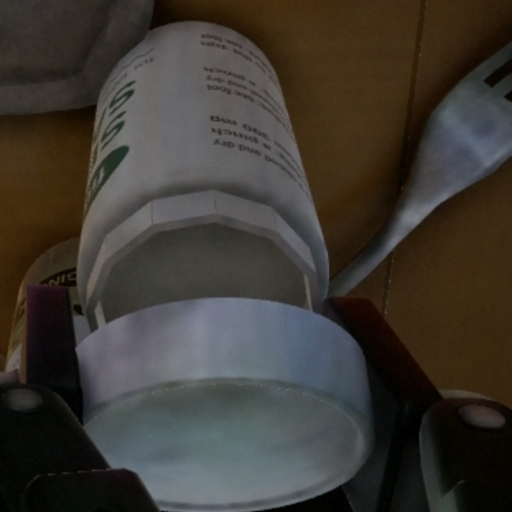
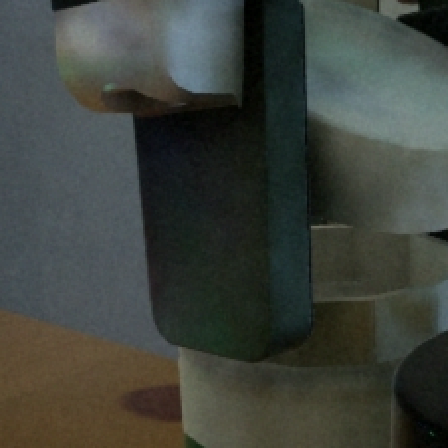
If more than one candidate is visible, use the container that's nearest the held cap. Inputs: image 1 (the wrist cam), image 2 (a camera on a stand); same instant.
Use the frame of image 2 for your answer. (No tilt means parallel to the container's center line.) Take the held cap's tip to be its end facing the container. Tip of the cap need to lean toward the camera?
Yes
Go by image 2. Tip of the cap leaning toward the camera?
No
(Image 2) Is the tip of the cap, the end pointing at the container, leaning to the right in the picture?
No
